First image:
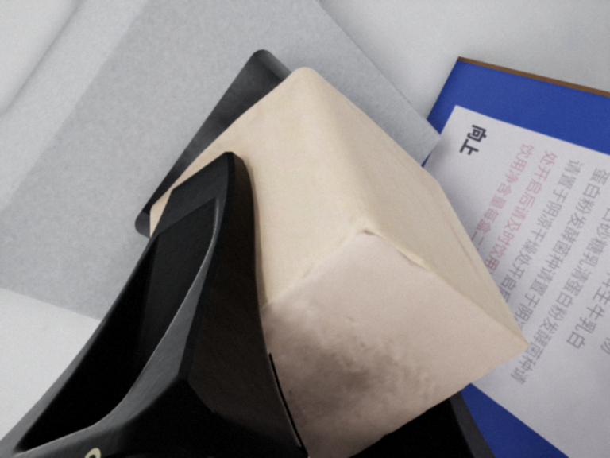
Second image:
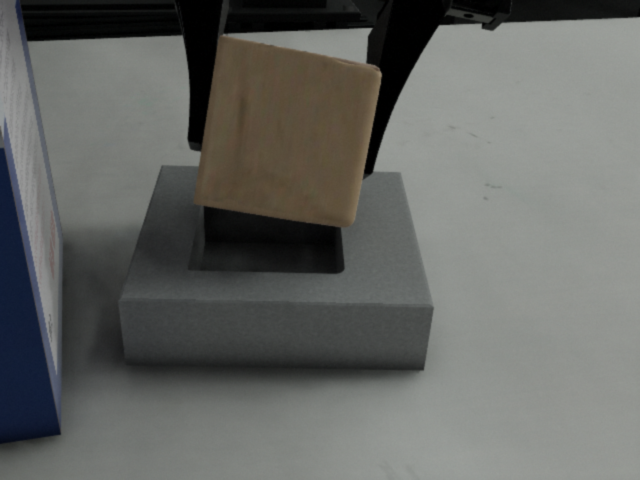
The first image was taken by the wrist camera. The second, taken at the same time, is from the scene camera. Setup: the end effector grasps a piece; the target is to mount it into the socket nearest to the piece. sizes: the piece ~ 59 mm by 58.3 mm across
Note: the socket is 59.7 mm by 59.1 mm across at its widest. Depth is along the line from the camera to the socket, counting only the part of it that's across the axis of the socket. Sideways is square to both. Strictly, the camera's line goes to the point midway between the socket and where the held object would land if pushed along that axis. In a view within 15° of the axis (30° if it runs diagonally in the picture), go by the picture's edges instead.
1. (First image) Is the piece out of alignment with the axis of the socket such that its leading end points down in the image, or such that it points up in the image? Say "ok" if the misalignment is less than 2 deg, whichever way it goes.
Up
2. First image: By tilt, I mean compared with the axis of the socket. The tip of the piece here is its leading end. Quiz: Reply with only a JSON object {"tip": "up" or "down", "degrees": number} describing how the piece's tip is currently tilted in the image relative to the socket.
{"tip": "up", "degrees": 22.8}
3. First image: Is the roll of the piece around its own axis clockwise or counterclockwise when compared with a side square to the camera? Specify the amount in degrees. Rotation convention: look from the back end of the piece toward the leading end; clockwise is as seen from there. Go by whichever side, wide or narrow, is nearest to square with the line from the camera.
30.4 deg counterclockwise
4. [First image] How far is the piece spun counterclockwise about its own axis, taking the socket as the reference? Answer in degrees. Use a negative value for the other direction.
+1.1
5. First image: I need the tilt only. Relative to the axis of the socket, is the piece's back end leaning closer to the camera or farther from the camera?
Closer
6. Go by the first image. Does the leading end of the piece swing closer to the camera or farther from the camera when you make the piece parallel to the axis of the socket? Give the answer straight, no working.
Closer
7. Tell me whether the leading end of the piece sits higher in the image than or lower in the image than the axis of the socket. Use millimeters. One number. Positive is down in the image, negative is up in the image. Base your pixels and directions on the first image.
-3.7
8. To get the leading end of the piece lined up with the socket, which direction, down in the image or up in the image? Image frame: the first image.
Down
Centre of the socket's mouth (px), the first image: [266, 186]
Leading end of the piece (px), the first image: [297, 193]
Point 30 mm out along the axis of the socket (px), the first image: [325, 233]
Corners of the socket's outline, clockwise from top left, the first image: [260, 43], [378, 151], [271, 297], [128, 228]
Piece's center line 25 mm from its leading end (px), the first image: [315, 256]
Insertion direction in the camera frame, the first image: [-0.55, -0.45, 0.70]
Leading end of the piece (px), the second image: [272, 206]
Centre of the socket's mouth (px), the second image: [268, 230]
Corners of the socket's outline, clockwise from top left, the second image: [203, 193], [338, 197], [345, 274], [187, 270]
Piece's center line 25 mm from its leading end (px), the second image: [282, 144]
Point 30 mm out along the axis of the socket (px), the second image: [269, 165]
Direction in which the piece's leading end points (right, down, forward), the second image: [-0.18, 0.97, 0.16]
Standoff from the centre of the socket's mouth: 13.8 mm
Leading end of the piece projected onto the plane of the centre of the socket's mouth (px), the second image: [271, 235]
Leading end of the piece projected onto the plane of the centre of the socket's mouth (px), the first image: [271, 173]
